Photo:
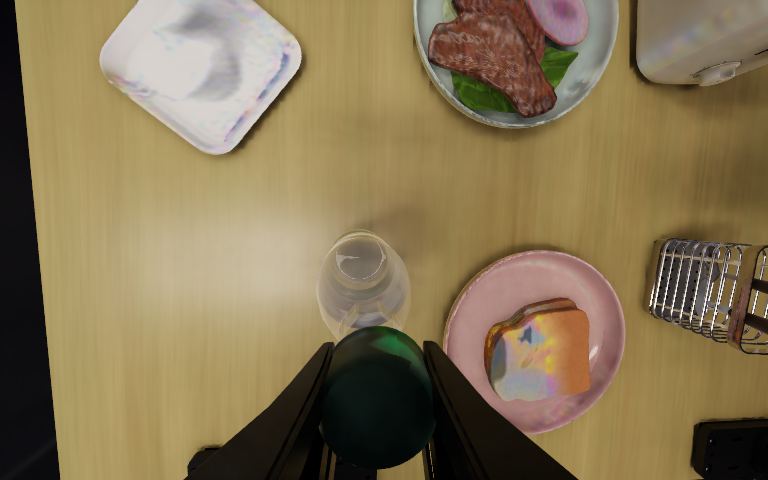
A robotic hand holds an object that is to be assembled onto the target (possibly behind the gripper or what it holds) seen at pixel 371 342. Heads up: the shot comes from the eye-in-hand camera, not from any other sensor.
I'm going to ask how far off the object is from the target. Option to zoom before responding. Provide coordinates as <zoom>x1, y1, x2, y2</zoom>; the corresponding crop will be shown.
<zoom>280, 270, 470, 460</zoom>
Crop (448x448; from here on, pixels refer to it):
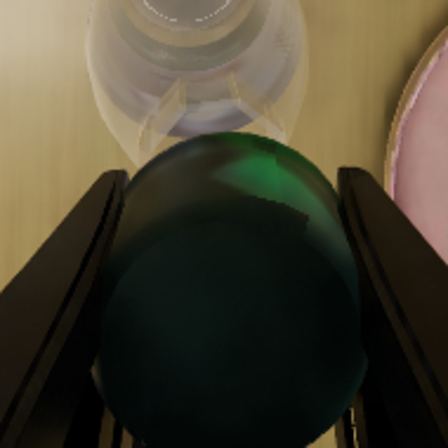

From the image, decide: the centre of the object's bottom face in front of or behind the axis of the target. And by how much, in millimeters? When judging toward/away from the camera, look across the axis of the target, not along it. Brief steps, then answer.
Leading end at [228, 252], target at [215, 169]
Gap along the axis ≈ 24.7 mm
Pushed straight on, it lands at [216, 169]
Its miss has a component of 0.2 px toward the viewer
Scale that way ≈ 5.84 px/mm
Offset = 0.2 / 5.84 = 0.0 mm
Answer: 0.0 mm

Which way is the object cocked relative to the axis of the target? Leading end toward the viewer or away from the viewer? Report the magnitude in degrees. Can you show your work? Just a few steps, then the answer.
If it were straight, the object would be seen about 31° from end-on
It's seen about 28° from end-on
Its tail end leans 31 - 28 = 3° toward the viewer, so its leading end points away from the viewer
Answer: 3° away

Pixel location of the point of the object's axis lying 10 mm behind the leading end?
[230, 297]

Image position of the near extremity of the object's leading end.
[211, 132]

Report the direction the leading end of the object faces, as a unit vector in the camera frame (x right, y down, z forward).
[-0.04, -0.07, 1.00]
